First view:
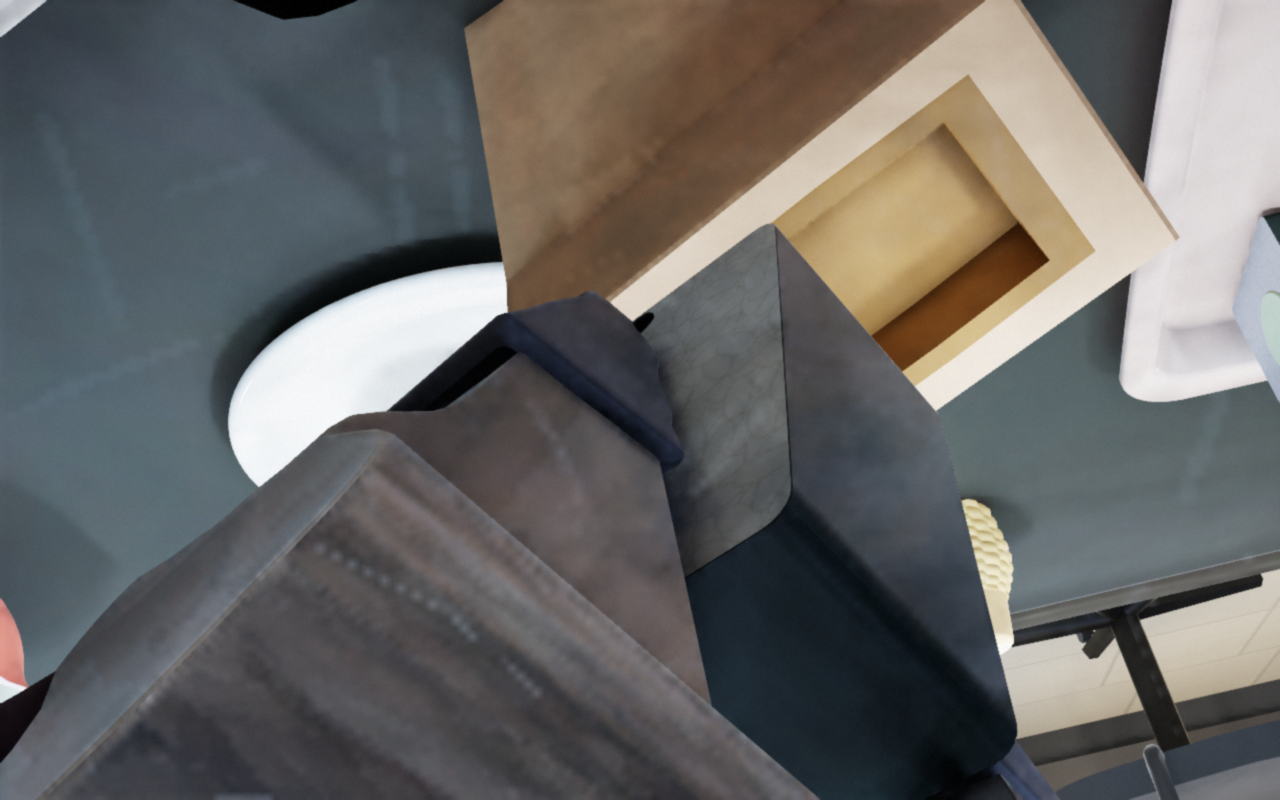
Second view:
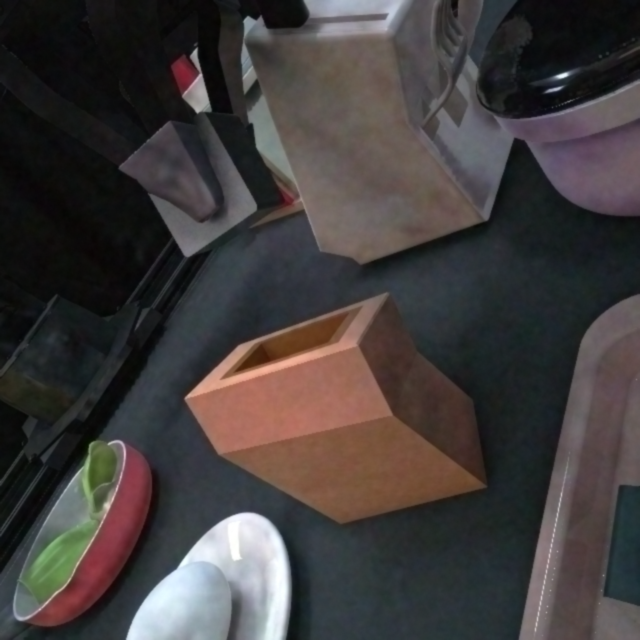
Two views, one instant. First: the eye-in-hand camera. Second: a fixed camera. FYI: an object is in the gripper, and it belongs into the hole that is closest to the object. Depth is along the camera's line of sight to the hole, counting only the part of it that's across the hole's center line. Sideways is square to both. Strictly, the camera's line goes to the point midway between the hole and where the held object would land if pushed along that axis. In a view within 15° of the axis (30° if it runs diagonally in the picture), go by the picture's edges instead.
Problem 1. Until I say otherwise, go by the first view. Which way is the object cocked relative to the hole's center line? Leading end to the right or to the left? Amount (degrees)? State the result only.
right, 8.4°
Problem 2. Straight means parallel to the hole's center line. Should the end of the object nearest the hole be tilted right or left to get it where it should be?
left
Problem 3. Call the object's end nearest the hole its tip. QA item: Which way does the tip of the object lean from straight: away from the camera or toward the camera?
The tip leans 4.5° away from the camera.
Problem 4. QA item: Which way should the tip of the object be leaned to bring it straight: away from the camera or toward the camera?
The tip should be leaned 4.5° toward the camera.
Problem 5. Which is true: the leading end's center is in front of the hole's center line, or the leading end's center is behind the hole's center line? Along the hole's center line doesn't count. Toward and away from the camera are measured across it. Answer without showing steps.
in front
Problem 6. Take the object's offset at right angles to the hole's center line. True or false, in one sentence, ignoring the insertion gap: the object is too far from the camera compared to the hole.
False, it is not too far from the camera.
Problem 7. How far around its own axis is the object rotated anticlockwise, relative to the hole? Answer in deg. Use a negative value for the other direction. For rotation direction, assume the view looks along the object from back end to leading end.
0.8
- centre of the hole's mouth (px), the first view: (858, 299)
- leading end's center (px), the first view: (675, 439)
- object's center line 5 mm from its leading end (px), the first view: (672, 474)
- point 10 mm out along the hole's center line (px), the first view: (881, 343)
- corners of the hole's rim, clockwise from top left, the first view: (664, 335), (942, 117), (1052, 263), (785, 456)
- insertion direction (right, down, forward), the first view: [-0.10, -0.53, 0.84]
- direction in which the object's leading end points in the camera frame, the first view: [0.06, -0.52, 0.85]
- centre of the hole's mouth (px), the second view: (291, 342)
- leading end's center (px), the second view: (236, 230)
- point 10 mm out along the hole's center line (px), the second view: (277, 317)
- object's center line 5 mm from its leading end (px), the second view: (229, 218)
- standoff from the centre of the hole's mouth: 39.9 mm
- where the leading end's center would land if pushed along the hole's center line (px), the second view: (286, 324)
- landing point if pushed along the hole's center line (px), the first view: (628, 231)
